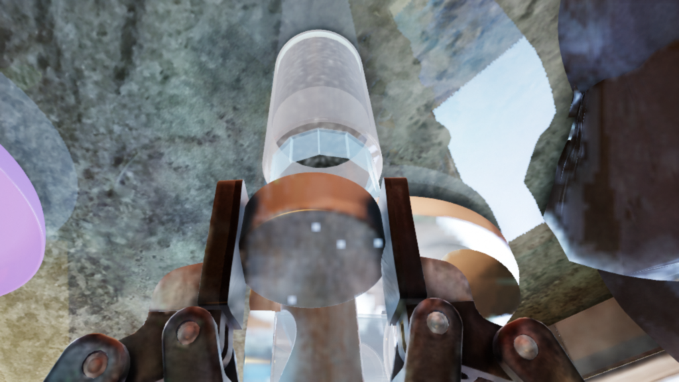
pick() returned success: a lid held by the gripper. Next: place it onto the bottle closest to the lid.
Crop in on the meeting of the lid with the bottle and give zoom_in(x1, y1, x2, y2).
zoom_in(230, 120, 450, 340)
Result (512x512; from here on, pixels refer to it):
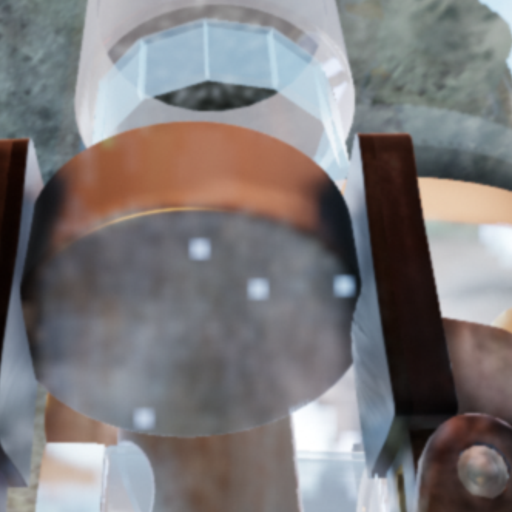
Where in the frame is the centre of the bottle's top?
[218, 177]
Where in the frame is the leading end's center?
[191, 246]
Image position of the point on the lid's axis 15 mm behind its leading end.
[192, 334]
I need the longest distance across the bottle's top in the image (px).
260 px
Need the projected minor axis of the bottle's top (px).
190 px
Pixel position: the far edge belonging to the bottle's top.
[219, 264]
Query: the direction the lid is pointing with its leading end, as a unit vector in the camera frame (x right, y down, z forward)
[-0.06, -0.65, 0.76]
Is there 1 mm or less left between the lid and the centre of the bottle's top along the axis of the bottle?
No
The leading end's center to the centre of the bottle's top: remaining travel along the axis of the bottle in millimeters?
11.7 mm
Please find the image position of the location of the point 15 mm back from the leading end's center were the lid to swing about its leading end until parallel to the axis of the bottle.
[192, 336]
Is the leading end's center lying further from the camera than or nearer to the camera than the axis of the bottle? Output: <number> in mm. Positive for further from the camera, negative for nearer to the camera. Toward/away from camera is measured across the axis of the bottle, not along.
+1.4
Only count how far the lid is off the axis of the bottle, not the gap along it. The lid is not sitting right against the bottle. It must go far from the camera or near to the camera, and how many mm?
Near to the camera, by 1.4 mm.
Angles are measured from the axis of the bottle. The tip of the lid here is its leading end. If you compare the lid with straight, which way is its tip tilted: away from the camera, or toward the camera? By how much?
Away from the camera, 2 degrees
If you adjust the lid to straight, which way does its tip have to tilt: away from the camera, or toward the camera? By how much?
Toward the camera, 2 degrees
